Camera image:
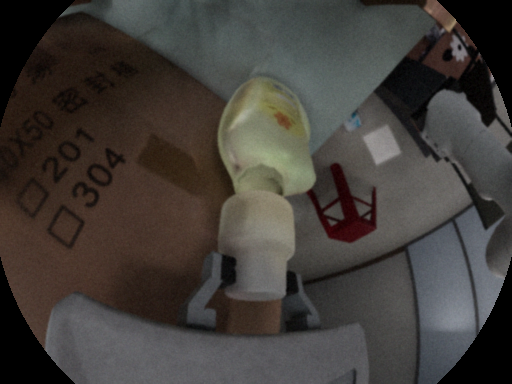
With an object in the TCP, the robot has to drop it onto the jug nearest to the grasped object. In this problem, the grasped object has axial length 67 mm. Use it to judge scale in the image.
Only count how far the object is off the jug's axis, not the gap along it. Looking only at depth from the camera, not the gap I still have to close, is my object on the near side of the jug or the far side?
It's on the near side.
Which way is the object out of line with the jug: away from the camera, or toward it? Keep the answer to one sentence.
It is out of line toward the camera.
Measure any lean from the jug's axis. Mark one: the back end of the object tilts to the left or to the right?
right
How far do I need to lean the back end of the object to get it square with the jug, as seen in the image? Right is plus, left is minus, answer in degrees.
-4°
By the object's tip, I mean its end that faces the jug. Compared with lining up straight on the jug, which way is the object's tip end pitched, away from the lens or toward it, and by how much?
Away from the lens, 4°
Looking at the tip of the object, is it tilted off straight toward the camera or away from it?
Away
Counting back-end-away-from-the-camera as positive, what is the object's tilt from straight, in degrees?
-4 degrees
